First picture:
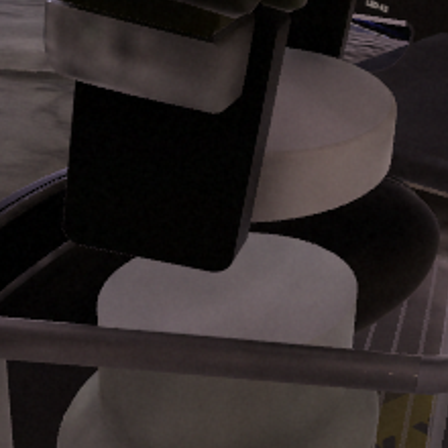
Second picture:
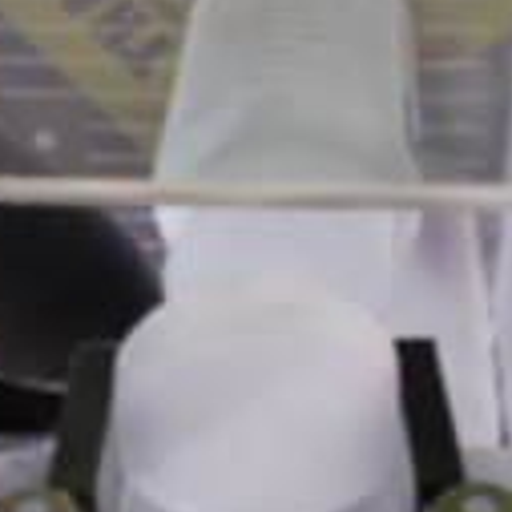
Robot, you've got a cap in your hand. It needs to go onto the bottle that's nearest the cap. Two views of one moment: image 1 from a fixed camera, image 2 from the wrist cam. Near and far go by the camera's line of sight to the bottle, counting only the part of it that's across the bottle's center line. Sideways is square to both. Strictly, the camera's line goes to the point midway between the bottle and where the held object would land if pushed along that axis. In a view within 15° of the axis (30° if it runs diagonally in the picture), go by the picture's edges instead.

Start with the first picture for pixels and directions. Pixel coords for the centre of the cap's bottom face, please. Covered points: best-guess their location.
[247, 148]
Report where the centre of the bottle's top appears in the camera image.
[236, 286]
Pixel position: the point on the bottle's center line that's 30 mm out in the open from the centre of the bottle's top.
[247, 125]
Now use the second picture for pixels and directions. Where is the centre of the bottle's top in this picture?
[277, 289]
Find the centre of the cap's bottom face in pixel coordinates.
[256, 388]
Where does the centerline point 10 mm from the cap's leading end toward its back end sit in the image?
[258, 432]
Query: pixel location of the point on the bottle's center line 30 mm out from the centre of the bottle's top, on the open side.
[266, 409]
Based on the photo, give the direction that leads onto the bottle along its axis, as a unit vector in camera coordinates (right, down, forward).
[0.07, -0.43, 0.90]
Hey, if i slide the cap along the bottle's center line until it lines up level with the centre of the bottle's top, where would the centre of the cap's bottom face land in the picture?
[267, 289]
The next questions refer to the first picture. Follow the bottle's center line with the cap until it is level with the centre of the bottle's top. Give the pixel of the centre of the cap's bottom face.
[239, 280]
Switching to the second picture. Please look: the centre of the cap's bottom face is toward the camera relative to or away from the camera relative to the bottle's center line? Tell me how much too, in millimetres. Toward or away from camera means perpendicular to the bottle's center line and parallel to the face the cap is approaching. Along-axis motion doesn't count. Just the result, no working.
0 mm
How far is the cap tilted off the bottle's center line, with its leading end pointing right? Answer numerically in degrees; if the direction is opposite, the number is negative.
-5
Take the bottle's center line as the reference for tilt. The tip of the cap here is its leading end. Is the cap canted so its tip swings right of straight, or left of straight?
Left
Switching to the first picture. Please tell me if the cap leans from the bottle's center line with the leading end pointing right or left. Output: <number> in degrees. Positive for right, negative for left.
1
